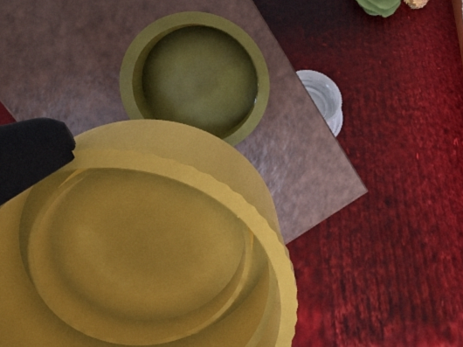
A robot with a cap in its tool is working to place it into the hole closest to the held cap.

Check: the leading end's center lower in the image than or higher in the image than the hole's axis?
lower

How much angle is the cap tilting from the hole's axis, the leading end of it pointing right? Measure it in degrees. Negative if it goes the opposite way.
0

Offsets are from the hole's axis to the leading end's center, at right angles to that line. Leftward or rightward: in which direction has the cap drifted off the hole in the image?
Rightward

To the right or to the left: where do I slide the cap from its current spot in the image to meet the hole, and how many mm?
To the left, 3.0 mm

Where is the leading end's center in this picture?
[155, 235]

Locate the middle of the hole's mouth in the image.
[196, 85]

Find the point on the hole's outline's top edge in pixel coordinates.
[194, 23]

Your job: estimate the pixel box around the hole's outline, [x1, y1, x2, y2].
[132, 23, 258, 144]

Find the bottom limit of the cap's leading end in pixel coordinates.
[164, 337]

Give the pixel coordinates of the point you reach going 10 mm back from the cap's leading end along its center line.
[125, 298]

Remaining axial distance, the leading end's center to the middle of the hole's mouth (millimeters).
Hard to tell from nearly end-on: probably 47 to 58 mm. A side view would help.

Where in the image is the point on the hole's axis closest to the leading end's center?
[121, 138]

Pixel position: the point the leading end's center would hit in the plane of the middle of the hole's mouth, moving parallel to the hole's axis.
[210, 130]

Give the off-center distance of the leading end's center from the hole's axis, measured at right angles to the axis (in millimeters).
12.6 mm
